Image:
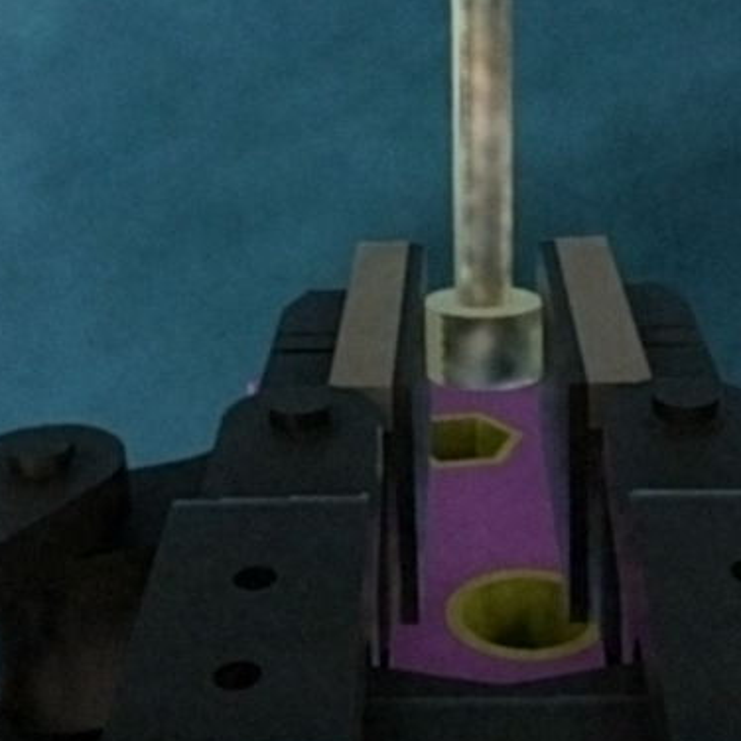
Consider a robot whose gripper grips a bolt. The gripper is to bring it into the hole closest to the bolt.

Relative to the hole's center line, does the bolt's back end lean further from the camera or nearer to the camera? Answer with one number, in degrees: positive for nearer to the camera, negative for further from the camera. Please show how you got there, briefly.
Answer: If it were straight, the bolt would be seen about 66° from end-on
It's seen about 72° from end-on
Its back end leans 72 - 66 = 6° further from the camera, so its leading end points nearer to the camera
Final answer: -6

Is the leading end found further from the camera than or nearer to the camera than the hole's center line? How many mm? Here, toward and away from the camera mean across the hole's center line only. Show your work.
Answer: Leading end at (483, 373), hole at (526, 612)
Gap along the axis ≈ 30.8 mm
Pushed straight in, it lands at (485, 638)
Its miss has a component of 27.2 px nearer to the camera
Scale that way ≈ 5.2 px/mm
Offset = 27.2 / 5.2 = 5.2 mm
Final answer: 5.2 mm nearer

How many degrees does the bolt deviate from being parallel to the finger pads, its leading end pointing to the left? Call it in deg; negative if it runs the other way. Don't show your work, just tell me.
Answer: 1

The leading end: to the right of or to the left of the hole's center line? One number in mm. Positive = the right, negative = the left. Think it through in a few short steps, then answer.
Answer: Leading end at (483, 373), hole at (526, 612)
Gap along the axis ≈ 30.8 mm
Pushed straight in, it lands at (485, 638)
Its miss has a component of 41.5 px to the left
Scale that way ≈ 9.28 px/mm
Offset = 41.5 / 9.28 = 4.5 mm
Final answer: -4.5

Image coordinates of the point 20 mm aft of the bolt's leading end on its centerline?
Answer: (482, 177)

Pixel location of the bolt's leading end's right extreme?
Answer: (543, 373)

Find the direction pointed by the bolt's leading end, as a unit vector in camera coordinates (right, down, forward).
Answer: [0.02, 0.98, 0.20]

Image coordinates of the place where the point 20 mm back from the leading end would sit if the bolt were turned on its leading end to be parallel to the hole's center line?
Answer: (482, 182)

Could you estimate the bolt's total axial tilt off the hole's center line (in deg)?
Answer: 6
